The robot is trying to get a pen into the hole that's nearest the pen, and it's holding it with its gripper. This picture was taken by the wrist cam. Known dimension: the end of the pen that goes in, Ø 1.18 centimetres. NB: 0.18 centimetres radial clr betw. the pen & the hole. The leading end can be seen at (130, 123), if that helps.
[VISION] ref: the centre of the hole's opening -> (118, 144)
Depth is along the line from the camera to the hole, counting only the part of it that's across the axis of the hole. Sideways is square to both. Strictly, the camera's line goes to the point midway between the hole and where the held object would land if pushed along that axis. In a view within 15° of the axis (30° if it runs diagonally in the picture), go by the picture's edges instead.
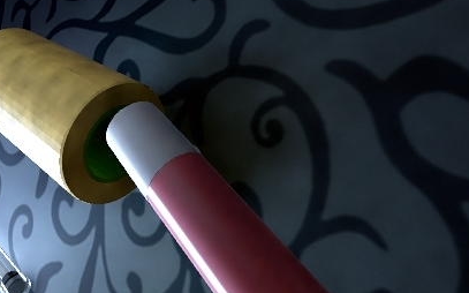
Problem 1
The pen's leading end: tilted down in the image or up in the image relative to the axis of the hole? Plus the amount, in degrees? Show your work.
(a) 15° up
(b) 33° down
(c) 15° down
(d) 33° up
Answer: Leading end at (130, 123)
30 mm back along its center line: (231, 247)
If it were straight, that would be at (260, 198)
The difference has a component of 56.8 px down in the image
At about 7.28 px/mm, that's 56.8 / 7.28 = 7.8 mm
Its tail end leans asin(7.8 / 30) = 15° that way, so its leading end points up in the image
Answer: a

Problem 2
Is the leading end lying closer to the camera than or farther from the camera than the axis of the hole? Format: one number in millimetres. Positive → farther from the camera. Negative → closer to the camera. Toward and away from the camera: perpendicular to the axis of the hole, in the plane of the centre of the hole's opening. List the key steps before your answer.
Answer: Leading end at (130, 123), hole at (118, 144)
Gap along the axis ≈ 10.4 mm
Pushed straight in, it lands at (99, 105)
Its miss has a component of 35.8 px closer to the camera
Scale that way ≈ 3.57 px/mm
Offset = 35.8 / 3.57 = 10.0 mm
Answer: -10.0

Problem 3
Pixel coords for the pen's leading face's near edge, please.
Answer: (112, 112)

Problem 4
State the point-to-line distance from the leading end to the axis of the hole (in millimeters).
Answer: 11.1 mm

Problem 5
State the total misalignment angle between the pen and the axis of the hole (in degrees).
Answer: 15°
